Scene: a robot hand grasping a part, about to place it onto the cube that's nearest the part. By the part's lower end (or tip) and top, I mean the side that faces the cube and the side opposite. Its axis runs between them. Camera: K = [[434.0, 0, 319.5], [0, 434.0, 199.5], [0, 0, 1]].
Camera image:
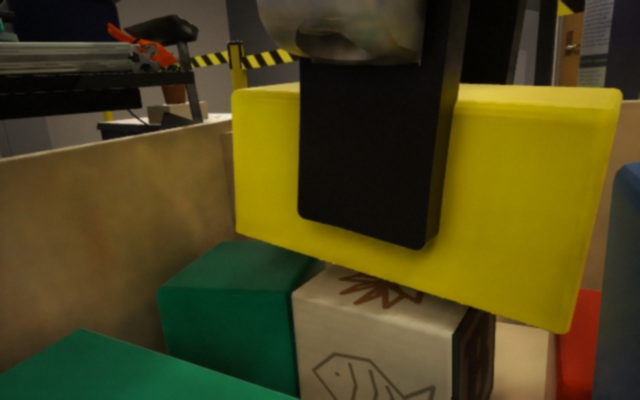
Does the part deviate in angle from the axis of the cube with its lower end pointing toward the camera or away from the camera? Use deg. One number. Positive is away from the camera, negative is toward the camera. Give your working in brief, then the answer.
Lower end at (400, 243)
10 mm back along its center line: (403, 193)
If it were straight, that would be at (399, 193)
The difference has a component of 0.7 px toward the camera
At about 1.41 px/mm, that's 0.7 / 1.41 = 0.5 mm
Its top leans asin(0.5 / 10) = 3° that way, so its lower end points away from the camera
So: 3
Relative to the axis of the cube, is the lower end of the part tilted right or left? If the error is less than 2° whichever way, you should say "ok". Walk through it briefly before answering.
Lower end at (400, 243)
10 mm back along its center line: (403, 193)
If it were straight, that would be at (399, 193)
The difference has a component of 4.3 px right
At about 5.55 px/mm, that's 4.3 / 5.55 = 0.8 mm
Its top leans asin(0.8 / 10) = 5° that way, so its lower end points left
So: Left
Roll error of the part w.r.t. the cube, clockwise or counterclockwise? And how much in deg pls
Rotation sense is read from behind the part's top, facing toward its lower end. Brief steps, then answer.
Across its lower end, its midline runs from (279, 212) to (579, 290)
Matched to the cube, that would run from (277, 212) to (579, 289)
So it's rolled about 1° clockwise
So: 1° clockwise
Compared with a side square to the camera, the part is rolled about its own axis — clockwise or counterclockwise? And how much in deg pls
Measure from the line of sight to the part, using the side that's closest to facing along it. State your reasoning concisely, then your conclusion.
Across its lower end, its midline runs from (279, 212) to (579, 290)
Square to the camera, that would run from (251, 231) to (570, 258)
So it's rolled about 23° clockwise
So: 23° clockwise
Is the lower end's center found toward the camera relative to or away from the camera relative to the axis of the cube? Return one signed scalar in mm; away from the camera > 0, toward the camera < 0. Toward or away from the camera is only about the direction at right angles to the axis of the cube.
0.1
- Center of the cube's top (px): (398, 275)
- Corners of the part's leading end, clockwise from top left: (232, 233), (315, 195), (587, 255), (567, 339)
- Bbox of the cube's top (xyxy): [287, 238, 500, 337]
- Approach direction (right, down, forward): [0.07, 0.96, 0.27]
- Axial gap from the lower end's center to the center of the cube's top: 6.6 mm
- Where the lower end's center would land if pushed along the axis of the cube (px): (400, 275)
